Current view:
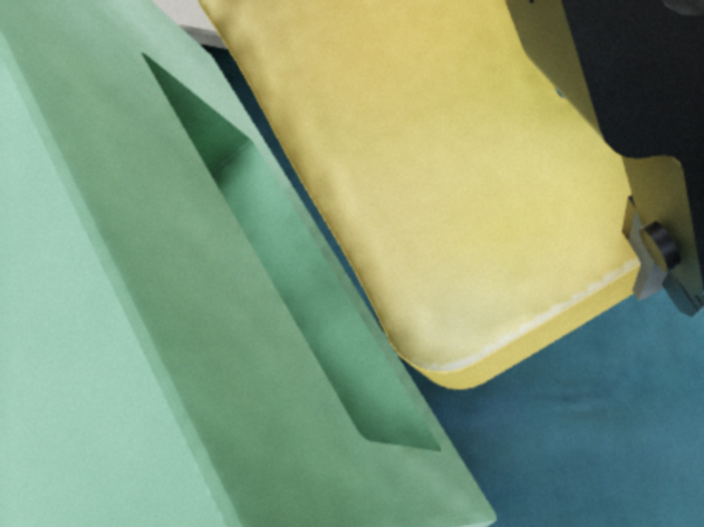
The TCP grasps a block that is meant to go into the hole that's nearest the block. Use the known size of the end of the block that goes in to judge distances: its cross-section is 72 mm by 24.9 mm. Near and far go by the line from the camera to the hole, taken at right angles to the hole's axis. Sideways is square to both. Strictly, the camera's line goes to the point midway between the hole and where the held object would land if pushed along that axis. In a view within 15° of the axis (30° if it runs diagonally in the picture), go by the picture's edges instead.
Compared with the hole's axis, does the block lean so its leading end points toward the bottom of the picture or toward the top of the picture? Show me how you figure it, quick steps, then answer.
Leading end at x=316, y=201
30 mm back along its center line: x=485, y=103
If it were straight, that would be at x=473, y=77
The difference has a component of 28.1 px toward the bottom of the picture
At about 7.03 px/mm, that's 28.1 / 7.03 = 4.0 mm
Its back end leans asin(4.0 / 30) = 8° that way, so its leading end points toward the top of the picture
=> Up
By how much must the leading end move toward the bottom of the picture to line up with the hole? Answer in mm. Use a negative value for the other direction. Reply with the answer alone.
+4.4
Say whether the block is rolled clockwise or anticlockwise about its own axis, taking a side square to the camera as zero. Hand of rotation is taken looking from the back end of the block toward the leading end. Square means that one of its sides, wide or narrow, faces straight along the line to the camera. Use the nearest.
Clockwise
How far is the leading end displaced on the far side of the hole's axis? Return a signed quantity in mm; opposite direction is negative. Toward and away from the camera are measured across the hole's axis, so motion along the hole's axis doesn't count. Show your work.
Leading end at x=316, y=201, hole at x=295, y=255
Gap along the axis ≈ 10.1 mm
Pushed straight in, it lands at x=266, y=241
Its miss has a component of 12.3 px nearer to the camera
Scale that way ≈ 1.62 px/mm
Offset = 12.3 / 1.62 = 7.6 mm
=> -7.6
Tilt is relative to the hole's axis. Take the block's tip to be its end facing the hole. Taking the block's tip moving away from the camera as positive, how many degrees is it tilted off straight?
-6°
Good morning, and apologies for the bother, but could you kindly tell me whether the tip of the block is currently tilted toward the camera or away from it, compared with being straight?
Toward
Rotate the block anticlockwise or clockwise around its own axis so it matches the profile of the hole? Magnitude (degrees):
Clockwise, 9°
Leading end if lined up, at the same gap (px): x=341, y=219
